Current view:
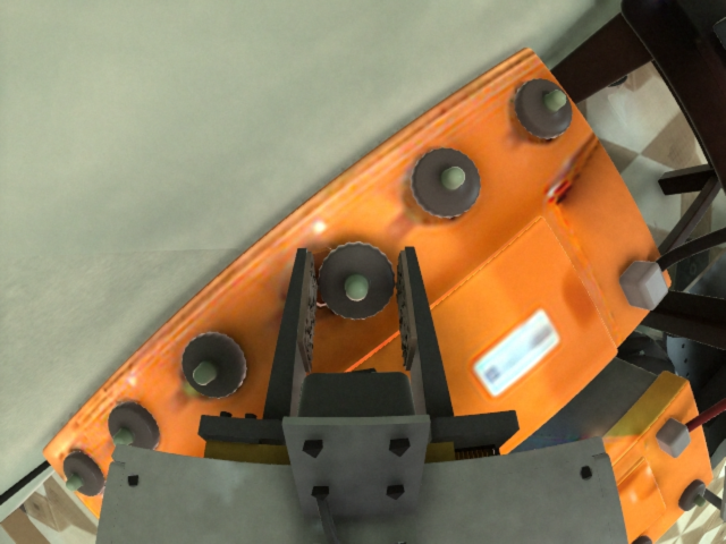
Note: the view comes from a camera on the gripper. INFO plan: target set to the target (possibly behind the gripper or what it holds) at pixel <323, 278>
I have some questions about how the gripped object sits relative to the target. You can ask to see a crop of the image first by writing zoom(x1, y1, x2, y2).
zoom(230, 180, 440, 390)
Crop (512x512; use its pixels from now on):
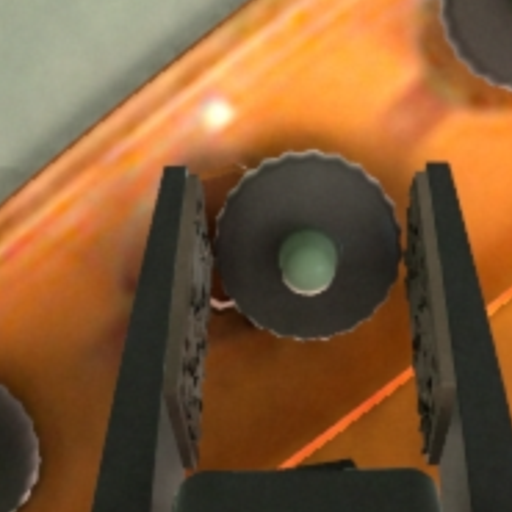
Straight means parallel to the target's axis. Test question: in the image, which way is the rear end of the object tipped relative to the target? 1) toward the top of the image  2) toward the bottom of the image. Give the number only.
2
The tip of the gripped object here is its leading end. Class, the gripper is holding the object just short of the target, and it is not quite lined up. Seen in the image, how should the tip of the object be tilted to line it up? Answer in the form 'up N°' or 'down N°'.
down 7°
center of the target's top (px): (226, 240)
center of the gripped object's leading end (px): (308, 241)
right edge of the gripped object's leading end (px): (400, 241)
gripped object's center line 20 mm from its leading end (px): (308, 265)
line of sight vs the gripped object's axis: 12°
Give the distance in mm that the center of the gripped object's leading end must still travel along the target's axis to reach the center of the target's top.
Unclear when looking along the axis: about 0 to 15 mm. A look from the side would help.
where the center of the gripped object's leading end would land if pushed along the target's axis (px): (307, 239)
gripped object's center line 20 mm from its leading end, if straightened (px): (310, 251)
